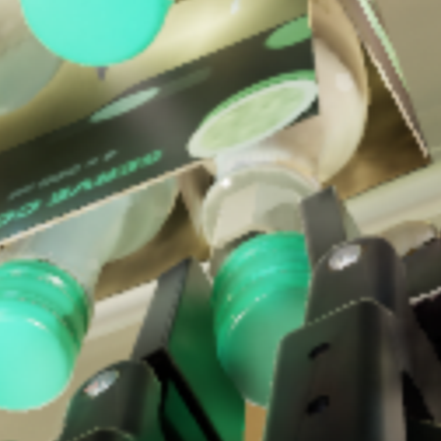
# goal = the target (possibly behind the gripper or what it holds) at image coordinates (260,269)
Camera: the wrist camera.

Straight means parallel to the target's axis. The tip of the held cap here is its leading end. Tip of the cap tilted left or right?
Left
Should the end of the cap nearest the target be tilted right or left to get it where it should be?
right
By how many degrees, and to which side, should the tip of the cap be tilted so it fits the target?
9° to the right
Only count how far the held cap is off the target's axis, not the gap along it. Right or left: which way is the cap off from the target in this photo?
It's off to the right.
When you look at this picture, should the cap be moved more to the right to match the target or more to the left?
left
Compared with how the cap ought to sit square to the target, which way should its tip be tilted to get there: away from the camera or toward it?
Toward it
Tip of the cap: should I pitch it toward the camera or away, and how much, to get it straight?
Toward, 4°
